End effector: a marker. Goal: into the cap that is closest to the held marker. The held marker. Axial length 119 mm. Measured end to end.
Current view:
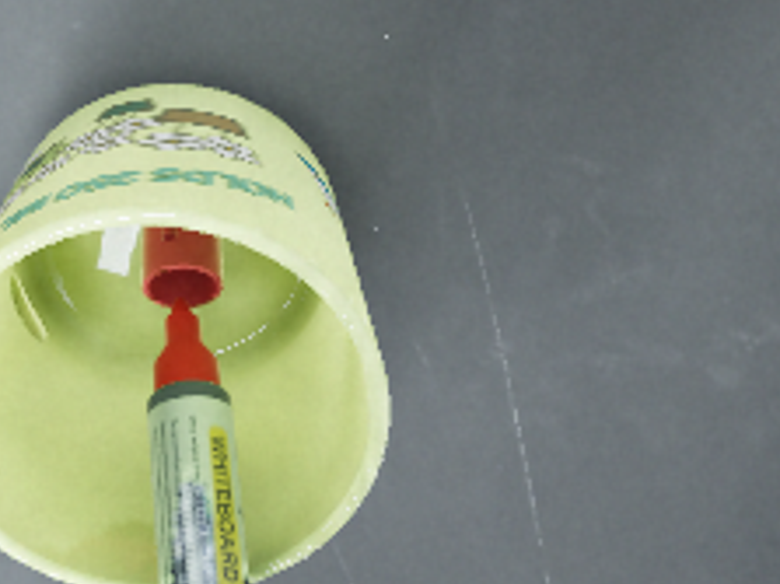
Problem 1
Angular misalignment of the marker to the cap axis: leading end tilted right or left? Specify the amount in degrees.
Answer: 3 degrees left
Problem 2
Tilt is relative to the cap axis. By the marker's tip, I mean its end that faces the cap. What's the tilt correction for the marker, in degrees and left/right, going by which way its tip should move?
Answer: 3° right
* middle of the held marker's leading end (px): (179,297)
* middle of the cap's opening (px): (182,287)
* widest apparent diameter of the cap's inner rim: 69 px
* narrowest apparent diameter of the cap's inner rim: 37 px
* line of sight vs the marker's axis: 56 degrees
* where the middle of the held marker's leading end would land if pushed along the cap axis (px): (179,291)
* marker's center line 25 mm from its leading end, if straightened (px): (181,394)
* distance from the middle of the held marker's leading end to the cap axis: 0.0017 m
